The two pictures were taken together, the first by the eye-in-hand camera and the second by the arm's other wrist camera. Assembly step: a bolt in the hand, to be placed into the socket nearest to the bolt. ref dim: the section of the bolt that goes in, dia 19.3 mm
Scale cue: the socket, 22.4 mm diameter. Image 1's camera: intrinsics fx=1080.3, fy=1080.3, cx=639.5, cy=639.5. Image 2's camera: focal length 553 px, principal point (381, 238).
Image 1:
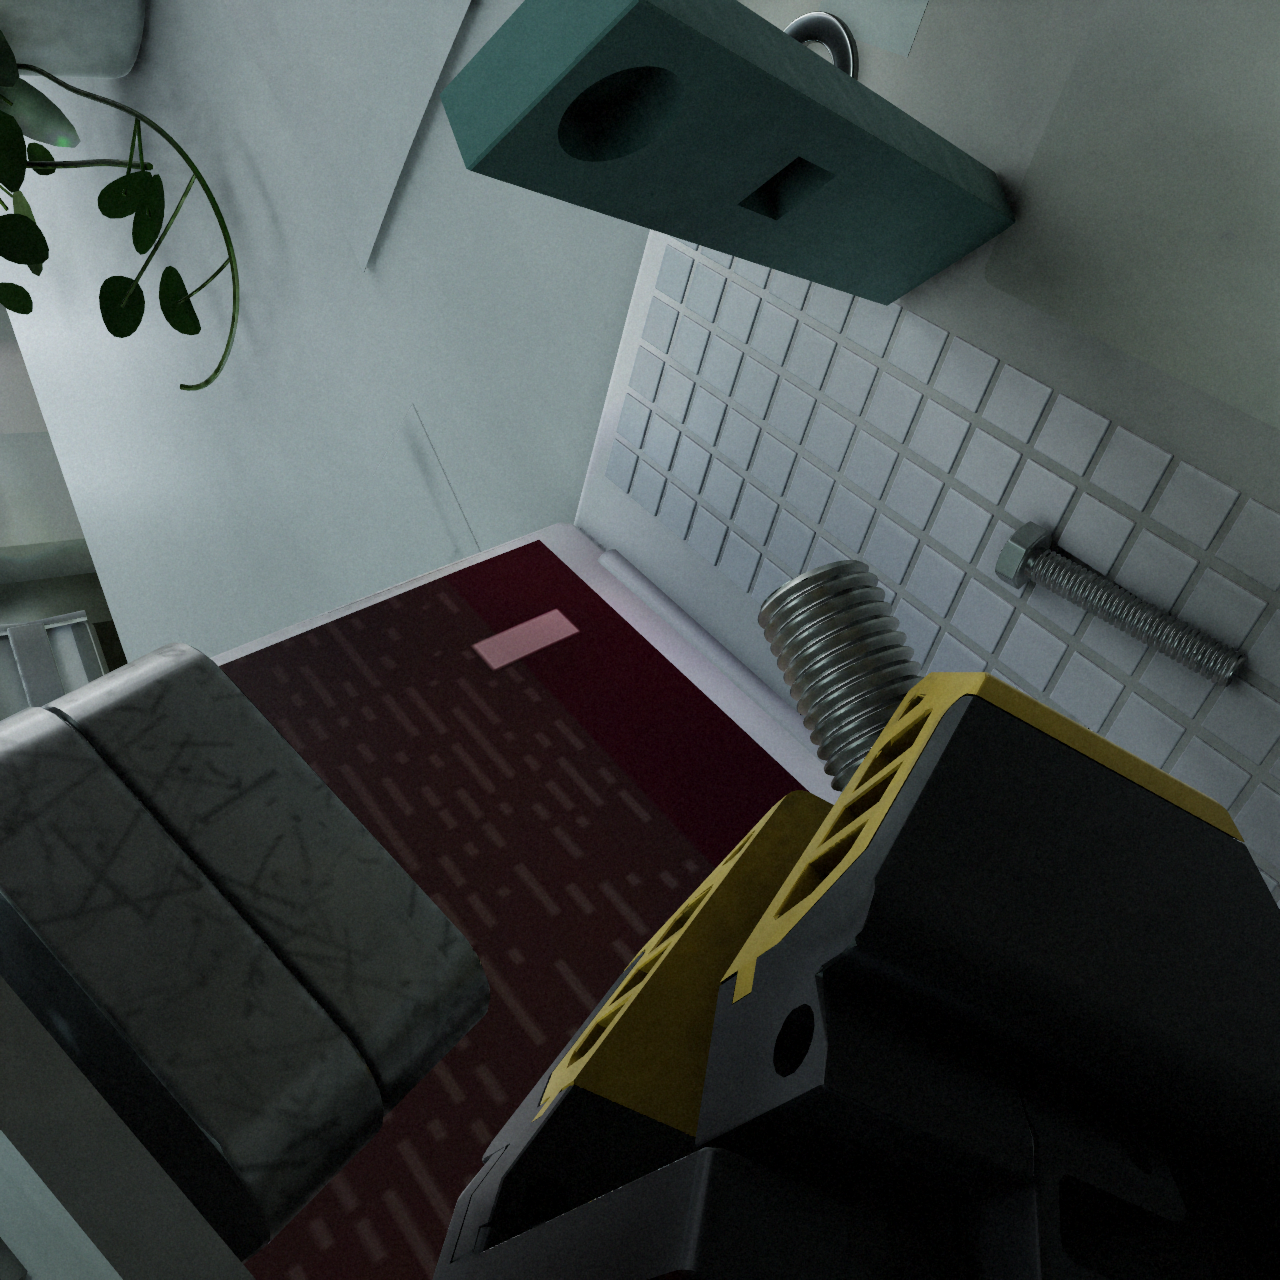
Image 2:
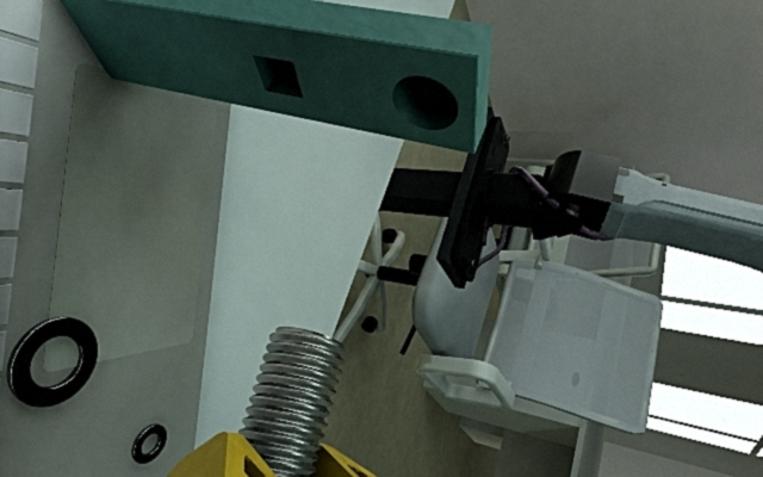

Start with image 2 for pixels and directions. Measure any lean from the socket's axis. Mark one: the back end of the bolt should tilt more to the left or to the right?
left
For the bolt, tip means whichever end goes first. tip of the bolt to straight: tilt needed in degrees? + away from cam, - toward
+5°
